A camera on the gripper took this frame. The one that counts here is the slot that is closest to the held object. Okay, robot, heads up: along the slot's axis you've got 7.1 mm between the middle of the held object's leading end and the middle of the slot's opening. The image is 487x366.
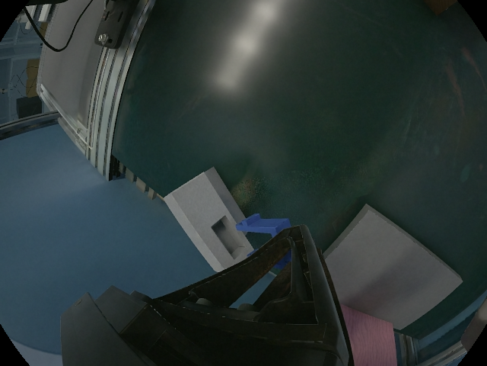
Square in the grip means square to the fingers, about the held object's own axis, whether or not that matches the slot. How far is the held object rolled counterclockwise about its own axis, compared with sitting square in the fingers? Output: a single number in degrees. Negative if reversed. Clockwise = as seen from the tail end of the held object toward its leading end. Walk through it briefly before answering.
Across its leading end, its midline runs from (240, 222) to (252, 256)
Square in the fingers, that would run from (236, 224) to (255, 253)
So it's rolled about 13° clockwise
Final answer: -13
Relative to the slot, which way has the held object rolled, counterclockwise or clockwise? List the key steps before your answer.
Across its leading end, its midline runs from (240, 222) to (252, 256)
Matched to the slot, that would run from (236, 224) to (255, 253)
So it's rolled about 13° clockwise
Final answer: clockwise
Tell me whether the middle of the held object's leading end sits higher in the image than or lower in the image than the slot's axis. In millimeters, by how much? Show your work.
Leading end at (246, 239), slot at (229, 237)
Gap along the axis ≈ 7.1 mm
Pushed straight in, it lands at (241, 239)
Its miss has a component of 1.4 px down in the image
Scale that way ≈ 1.26 px/mm
Offset = 1.4 / 1.26 = 1.1 mm
Final answer: 1.1 mm lower
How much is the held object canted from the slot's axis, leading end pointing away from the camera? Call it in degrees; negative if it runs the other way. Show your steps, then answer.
If it were straight, the held object would be seen about 36° from end-on
It's seen about 36° from end-on
Its tail end leans 36 - 36 = 0°
Final answer: 0
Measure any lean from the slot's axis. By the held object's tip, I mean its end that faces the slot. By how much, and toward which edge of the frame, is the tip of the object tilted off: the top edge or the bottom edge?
4° toward the top edge
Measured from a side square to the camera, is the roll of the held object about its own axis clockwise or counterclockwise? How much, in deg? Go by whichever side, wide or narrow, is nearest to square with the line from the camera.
34° counterclockwise
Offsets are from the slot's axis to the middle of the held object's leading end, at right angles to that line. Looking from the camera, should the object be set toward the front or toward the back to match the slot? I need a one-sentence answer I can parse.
It should be set toward the front.
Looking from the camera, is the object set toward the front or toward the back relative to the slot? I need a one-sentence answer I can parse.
It is set toward the back.
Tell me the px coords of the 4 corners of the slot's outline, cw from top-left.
(210, 226), (225, 214), (246, 247), (234, 260)
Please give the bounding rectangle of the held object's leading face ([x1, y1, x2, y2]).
[234, 219, 257, 259]
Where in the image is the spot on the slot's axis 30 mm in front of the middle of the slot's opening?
(253, 238)
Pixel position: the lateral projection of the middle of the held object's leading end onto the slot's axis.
(234, 237)
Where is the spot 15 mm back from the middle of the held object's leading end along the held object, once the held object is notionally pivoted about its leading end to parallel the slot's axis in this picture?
(259, 240)
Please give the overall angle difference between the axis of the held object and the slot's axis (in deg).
4
